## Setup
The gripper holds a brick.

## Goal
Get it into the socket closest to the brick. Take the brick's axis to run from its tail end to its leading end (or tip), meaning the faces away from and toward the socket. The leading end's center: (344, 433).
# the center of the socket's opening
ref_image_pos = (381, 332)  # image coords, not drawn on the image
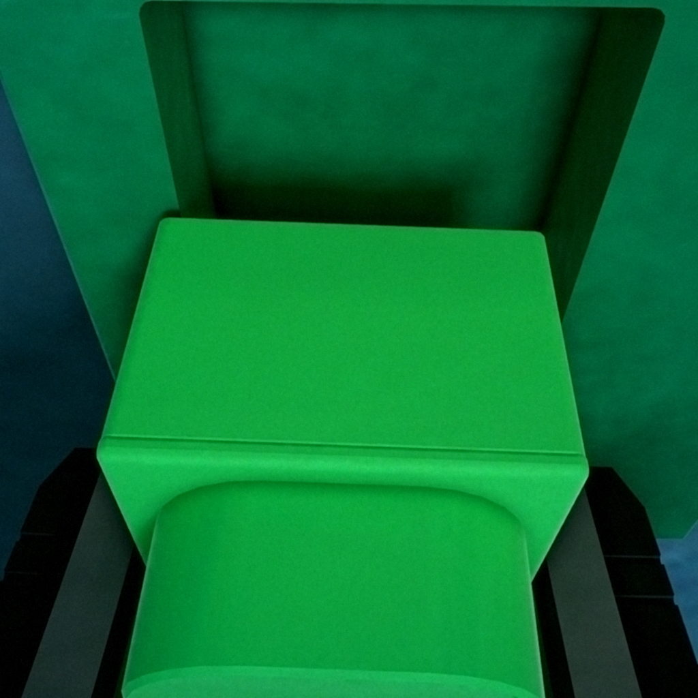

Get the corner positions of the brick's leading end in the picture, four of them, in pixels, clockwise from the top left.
(157, 215), (547, 230), (449, 554), (231, 546)

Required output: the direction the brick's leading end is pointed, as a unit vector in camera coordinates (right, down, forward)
[0.03, -0.78, 0.63]

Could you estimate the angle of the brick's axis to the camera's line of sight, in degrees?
58

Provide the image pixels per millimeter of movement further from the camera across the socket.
6.5

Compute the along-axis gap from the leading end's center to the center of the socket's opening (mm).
2

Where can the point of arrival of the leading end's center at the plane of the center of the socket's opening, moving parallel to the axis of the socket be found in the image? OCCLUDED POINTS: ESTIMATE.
(344, 420)

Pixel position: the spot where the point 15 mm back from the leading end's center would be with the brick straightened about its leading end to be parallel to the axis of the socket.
(343, 557)

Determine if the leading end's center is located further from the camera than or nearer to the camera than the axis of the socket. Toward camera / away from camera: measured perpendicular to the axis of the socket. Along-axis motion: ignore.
Further

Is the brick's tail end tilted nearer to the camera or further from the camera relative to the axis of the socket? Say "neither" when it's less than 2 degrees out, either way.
neither

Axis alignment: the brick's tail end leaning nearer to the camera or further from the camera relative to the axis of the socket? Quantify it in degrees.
0 degrees

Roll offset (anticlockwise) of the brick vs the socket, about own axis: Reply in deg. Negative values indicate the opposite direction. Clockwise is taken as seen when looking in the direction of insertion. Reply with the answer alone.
-1

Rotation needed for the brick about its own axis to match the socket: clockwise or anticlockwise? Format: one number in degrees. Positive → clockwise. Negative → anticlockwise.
-1

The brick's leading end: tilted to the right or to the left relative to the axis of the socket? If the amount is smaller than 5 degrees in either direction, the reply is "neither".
neither

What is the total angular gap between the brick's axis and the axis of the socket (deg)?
1
